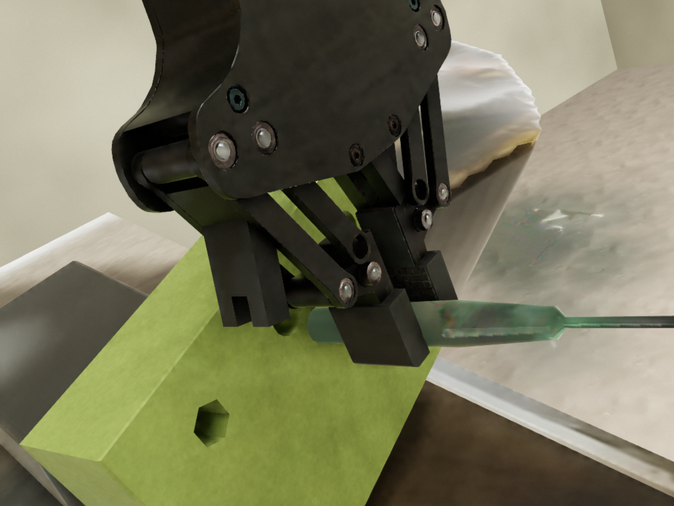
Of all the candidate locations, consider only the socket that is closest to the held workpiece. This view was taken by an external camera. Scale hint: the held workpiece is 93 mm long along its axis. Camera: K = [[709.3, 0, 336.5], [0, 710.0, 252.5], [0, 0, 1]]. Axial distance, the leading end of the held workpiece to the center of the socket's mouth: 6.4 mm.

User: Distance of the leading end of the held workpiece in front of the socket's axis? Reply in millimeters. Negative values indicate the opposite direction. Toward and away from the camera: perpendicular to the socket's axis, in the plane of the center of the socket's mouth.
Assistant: -5.3
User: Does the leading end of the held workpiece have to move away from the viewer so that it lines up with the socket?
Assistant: No
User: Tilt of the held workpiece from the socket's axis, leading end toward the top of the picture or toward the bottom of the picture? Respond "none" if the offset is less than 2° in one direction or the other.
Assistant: none
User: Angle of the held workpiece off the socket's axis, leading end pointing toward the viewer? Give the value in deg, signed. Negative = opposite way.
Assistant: 0
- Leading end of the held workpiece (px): (316, 324)
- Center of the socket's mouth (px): (286, 315)
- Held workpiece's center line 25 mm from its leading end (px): (391, 324)
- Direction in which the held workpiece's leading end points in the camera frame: [-0.76, 0.07, 0.64]
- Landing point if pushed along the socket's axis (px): (299, 324)
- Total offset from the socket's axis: 6.0 mm
